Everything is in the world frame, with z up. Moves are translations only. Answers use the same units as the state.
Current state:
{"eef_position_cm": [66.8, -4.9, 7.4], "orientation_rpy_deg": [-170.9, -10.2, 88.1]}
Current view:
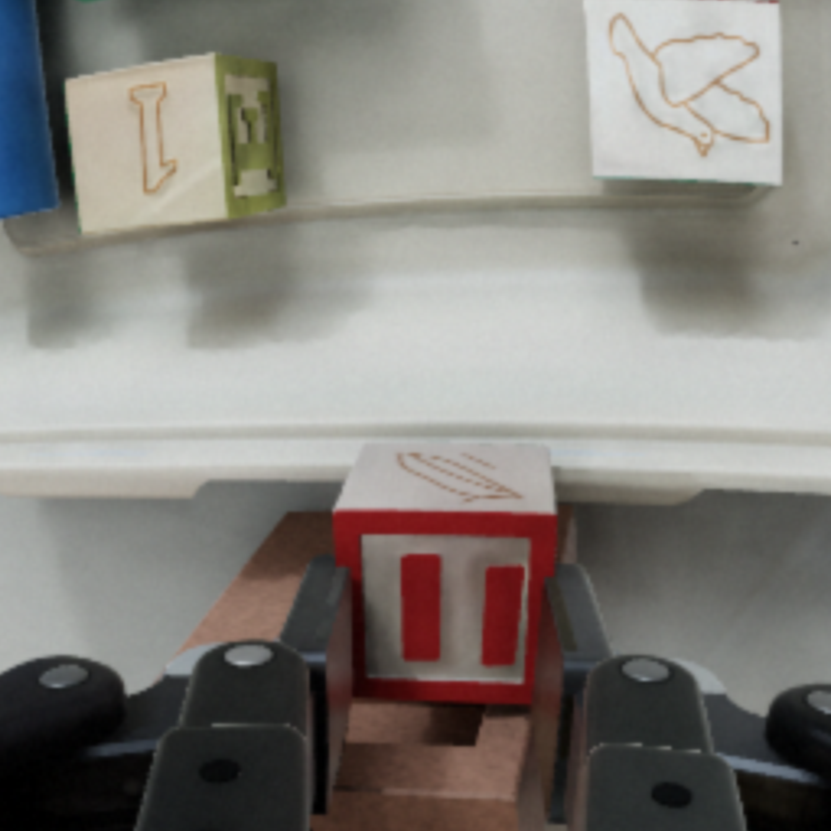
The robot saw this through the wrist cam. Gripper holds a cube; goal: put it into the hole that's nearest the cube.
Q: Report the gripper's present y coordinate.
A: -4.9 cm
